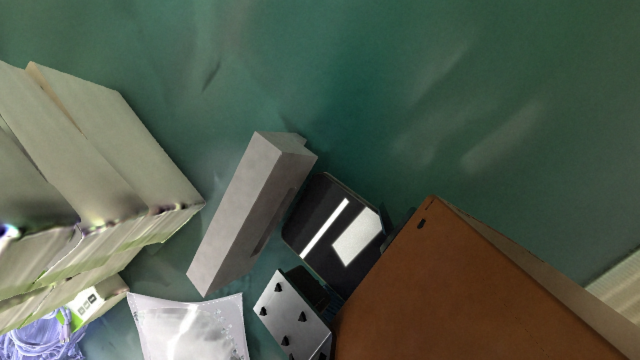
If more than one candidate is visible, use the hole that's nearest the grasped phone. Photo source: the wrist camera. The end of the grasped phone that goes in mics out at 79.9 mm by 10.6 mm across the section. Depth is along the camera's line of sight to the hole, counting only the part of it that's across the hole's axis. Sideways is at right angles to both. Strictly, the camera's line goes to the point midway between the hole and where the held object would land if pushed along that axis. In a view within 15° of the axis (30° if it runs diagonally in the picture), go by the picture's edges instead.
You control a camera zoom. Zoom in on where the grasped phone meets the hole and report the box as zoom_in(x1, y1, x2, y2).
zoom_in(190, 110, 390, 310)
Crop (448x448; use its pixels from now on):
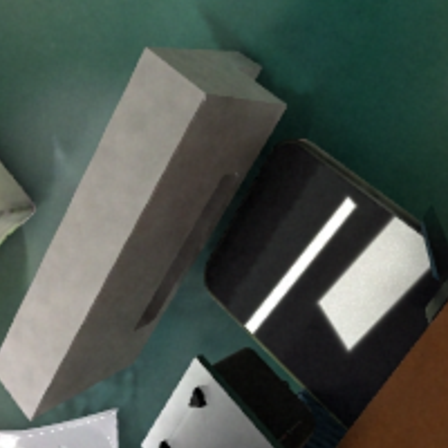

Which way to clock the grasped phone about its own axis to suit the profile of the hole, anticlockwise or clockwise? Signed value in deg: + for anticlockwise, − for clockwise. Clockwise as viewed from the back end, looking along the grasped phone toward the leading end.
1

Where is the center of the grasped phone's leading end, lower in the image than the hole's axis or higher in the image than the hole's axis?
higher

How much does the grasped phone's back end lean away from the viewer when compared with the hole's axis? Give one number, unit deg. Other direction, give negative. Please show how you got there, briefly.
If it were straight, the grasped phone would be seen about 69° from end-on
It's seen about 66° from end-on
Its back end leans 69 - 66 = 3° toward the viewer, so its leading end points away from the viewer
Answer: -3

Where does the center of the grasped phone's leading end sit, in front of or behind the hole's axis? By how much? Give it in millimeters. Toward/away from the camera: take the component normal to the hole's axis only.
Unclear from this view: somewhere between 1.0 mm behind and 12.0 mm behind. I'd look again from closer, or from another side.

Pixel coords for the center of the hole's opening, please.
(185, 254)

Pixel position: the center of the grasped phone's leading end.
(243, 207)

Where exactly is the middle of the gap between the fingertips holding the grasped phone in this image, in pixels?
(385, 325)

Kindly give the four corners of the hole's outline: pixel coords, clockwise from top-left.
(223, 174), (241, 172), (152, 322), (132, 332)

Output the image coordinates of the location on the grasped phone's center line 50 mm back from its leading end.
(332, 284)

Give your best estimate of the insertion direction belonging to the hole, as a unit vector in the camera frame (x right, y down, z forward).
[-0.74, -0.58, 0.35]

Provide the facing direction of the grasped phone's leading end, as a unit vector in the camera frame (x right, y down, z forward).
[-0.73, -0.56, 0.40]

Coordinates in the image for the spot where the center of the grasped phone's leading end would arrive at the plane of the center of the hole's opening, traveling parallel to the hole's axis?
(238, 203)

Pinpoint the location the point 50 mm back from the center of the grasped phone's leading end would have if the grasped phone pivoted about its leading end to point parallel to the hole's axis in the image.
(333, 285)
